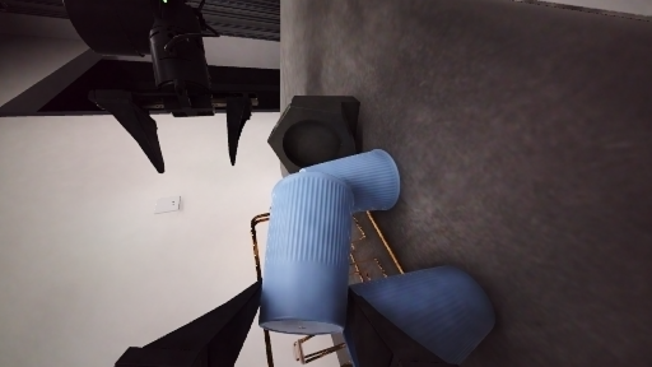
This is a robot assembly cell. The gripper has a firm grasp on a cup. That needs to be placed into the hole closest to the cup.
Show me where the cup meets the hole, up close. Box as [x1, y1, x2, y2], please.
[210, 37, 540, 367]
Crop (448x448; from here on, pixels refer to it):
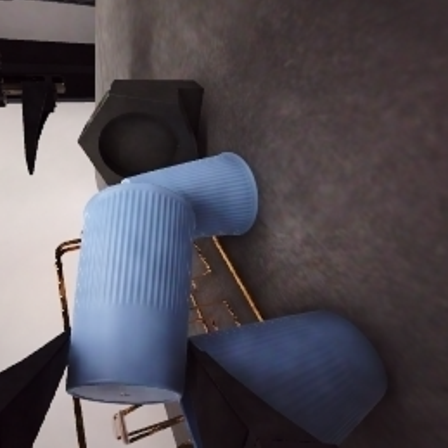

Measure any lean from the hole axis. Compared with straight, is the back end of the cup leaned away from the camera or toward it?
Away from the camera

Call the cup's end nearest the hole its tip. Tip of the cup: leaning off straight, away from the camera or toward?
Toward

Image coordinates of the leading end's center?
(139, 222)

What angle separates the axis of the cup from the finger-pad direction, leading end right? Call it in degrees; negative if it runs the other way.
-1.0

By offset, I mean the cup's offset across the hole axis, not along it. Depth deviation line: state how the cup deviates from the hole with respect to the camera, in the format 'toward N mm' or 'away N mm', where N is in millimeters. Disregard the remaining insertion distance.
toward 7.8 mm

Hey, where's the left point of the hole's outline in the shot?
(98, 144)

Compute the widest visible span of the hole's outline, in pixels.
81

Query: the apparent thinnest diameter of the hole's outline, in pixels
68

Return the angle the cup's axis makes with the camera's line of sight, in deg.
50.7

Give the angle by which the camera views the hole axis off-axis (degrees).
33.2

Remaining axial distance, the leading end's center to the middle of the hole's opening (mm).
Unclear from this far: roughly 102 to 133 mm. A closer look would help.

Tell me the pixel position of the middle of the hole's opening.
(138, 150)

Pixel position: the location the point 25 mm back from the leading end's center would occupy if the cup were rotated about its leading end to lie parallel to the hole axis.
(136, 249)

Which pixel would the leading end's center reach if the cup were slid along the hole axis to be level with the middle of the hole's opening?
(148, 145)

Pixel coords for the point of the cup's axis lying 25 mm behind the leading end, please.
(137, 250)
